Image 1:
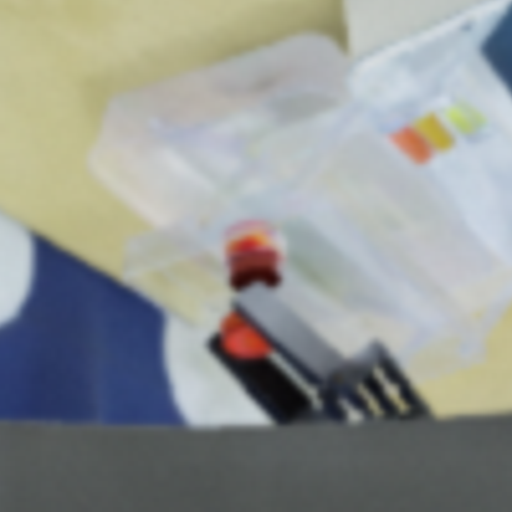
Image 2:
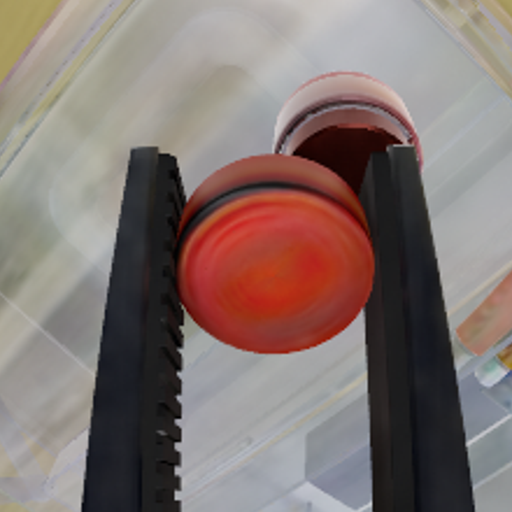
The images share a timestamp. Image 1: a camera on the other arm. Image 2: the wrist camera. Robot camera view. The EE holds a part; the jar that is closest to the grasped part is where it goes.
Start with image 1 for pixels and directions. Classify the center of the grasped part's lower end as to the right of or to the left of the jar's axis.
left
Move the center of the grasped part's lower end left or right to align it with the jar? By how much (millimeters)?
right, 4 mm
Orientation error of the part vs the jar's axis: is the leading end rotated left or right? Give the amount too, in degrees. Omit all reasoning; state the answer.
left, 1°
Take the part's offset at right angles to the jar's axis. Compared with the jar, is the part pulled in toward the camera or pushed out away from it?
Pushed out
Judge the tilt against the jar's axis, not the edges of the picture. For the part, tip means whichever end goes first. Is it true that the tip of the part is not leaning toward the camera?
Yes
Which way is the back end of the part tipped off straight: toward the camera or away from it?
The back end is tipped toward the camera.
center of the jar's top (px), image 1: [255, 280]
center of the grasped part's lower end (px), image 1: [251, 323]
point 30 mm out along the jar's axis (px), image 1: [259, 328]
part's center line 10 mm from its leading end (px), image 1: [253, 339]
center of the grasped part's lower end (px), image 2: [273, 241]
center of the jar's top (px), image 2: [351, 188]
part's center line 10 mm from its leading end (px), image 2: [274, 271]
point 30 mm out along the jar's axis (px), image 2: [361, 268]
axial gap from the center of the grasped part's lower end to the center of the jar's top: 19 mm
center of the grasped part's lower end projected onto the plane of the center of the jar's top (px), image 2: [277, 195]
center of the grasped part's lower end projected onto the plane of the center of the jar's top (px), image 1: [249, 294]
